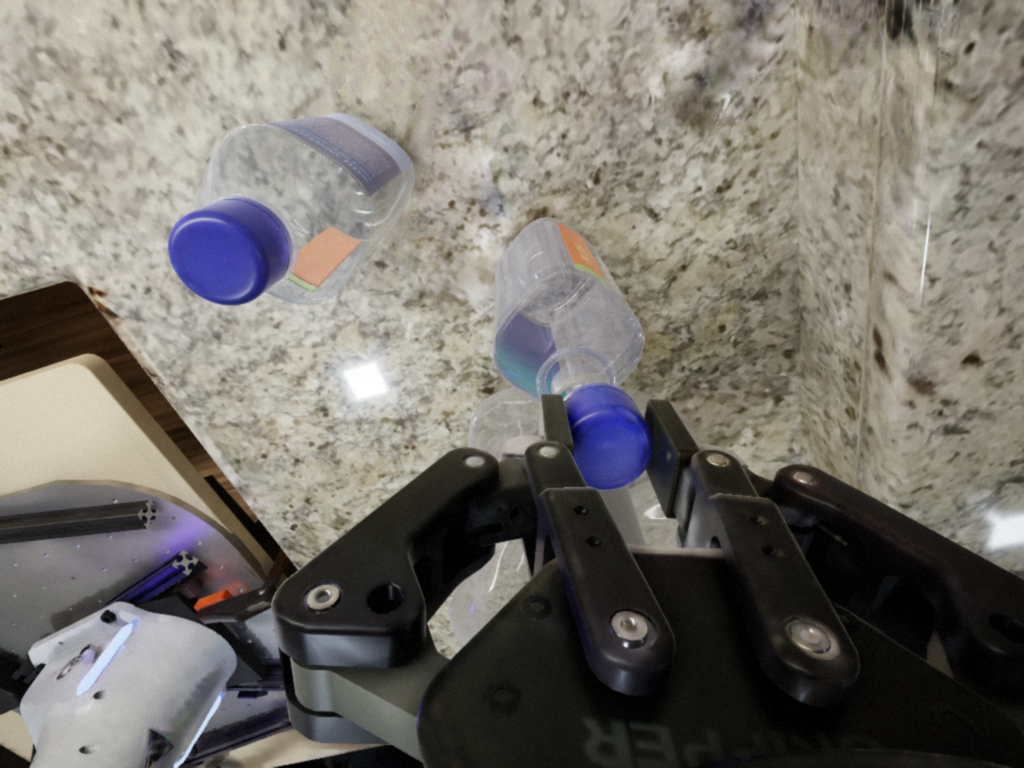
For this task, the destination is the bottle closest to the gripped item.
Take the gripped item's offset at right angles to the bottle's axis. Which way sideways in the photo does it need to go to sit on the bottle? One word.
left
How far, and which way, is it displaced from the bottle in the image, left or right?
3.1 mm right
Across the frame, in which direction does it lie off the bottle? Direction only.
right
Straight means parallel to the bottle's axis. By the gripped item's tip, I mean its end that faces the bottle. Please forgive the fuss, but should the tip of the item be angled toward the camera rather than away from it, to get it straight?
Yes
